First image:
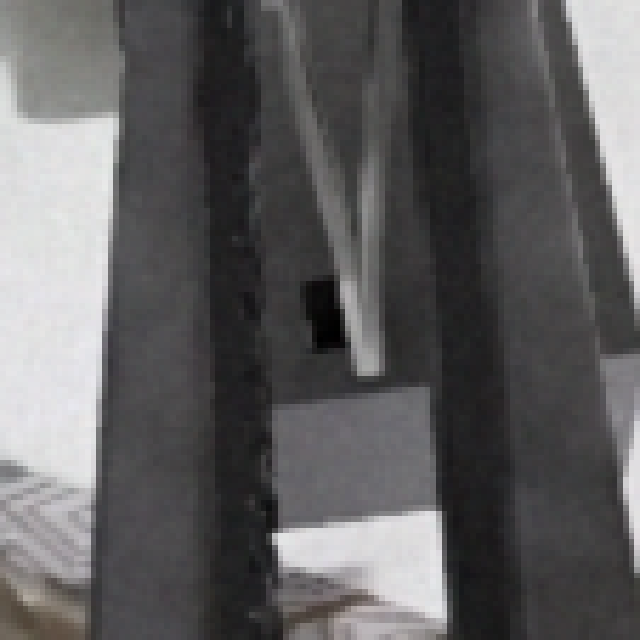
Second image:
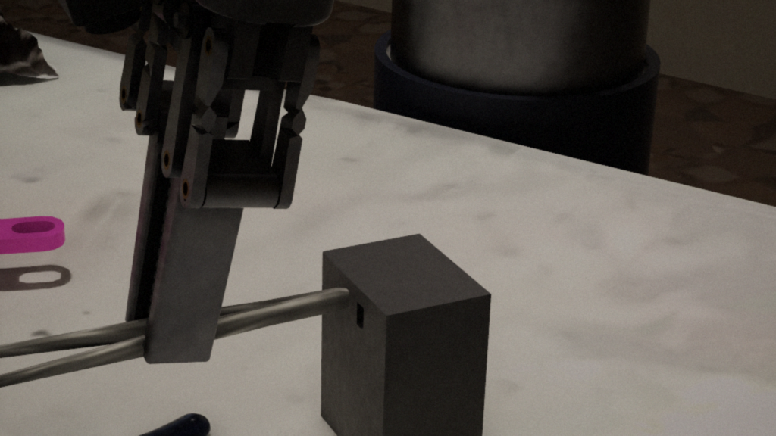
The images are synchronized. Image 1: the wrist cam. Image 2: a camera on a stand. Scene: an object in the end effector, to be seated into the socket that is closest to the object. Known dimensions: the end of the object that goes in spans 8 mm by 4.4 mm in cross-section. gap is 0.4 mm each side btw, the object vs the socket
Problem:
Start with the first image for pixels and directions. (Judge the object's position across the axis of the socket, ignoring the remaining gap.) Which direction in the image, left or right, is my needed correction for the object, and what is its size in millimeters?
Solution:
Left, 3.5 mm
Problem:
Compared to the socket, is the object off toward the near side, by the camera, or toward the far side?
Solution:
Toward the near side, 6.5 mm.
